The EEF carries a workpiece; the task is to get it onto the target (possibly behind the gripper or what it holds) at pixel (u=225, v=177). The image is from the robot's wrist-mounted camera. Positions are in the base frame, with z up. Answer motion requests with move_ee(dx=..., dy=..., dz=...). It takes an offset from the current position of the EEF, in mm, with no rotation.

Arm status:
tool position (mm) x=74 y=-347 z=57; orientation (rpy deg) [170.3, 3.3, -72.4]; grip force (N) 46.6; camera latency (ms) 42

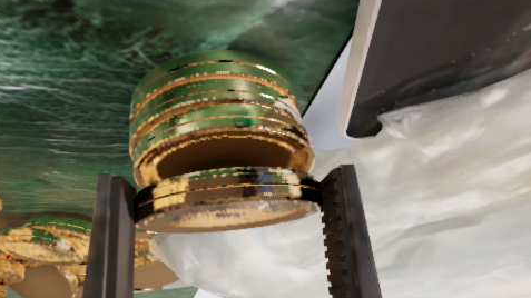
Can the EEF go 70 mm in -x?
move_ee(dx=-70, dy=0, dz=0)
